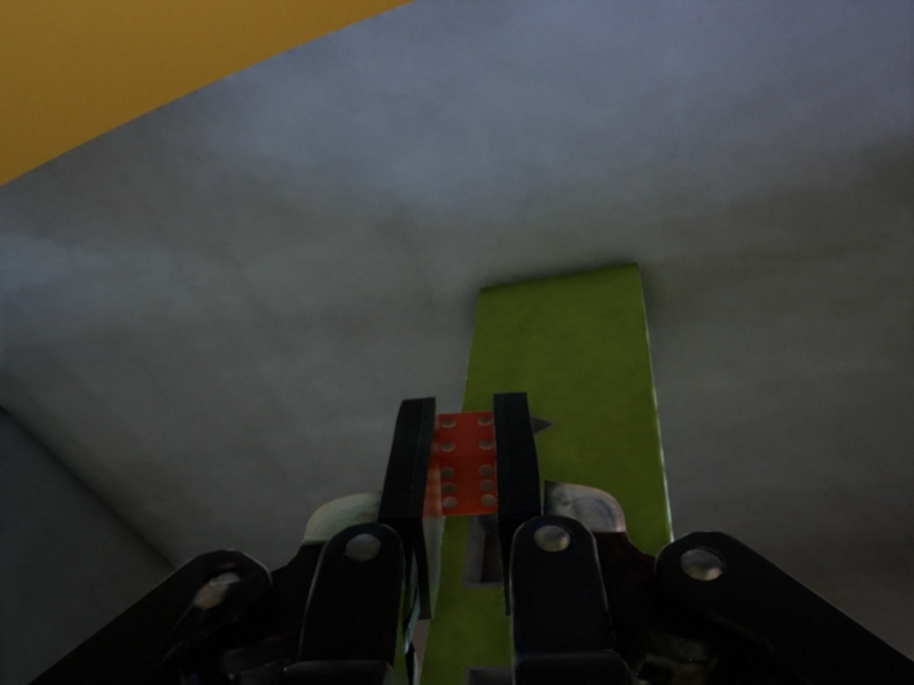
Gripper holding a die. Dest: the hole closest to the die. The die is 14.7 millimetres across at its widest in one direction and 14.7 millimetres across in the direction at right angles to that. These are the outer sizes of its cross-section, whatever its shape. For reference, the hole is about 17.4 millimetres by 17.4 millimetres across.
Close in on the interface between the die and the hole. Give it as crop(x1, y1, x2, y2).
crop(390, 390, 620, 620)
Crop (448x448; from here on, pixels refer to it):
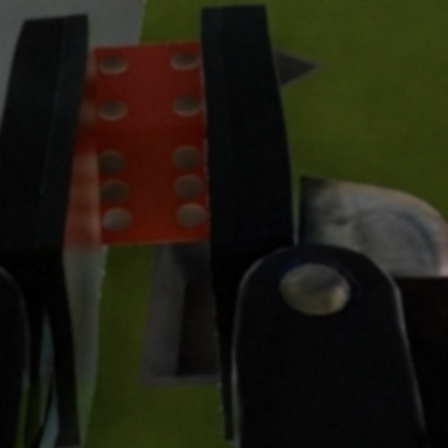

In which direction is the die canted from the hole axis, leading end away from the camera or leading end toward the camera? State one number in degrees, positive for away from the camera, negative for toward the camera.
-7

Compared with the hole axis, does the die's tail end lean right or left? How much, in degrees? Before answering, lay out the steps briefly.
Leading end at [155, 196]
10 mm back along its center line: [149, 121]
If it were straight, that would be at [127, 137]
The difference has a component of 26.4 px right
At about 9.95 px/mm, that's 26.4 / 9.95 = 2.7 mm
Its tail end leans asin(2.7 / 10) = 16° that way, so its leading end points left
Final answer: 16° right

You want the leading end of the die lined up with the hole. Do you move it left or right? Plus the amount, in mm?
2.9 mm right

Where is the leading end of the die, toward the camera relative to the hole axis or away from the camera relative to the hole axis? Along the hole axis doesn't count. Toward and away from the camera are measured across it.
Away

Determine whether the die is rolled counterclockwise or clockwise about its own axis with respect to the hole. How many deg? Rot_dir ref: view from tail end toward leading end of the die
9° counterclockwise

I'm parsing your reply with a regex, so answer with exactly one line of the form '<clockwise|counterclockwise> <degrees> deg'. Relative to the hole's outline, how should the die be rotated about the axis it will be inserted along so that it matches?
clockwise 9 deg
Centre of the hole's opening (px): [233, 300]
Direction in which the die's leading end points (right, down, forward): [0.07, 0.86, 0.50]
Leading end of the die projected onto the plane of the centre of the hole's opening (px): [193, 275]
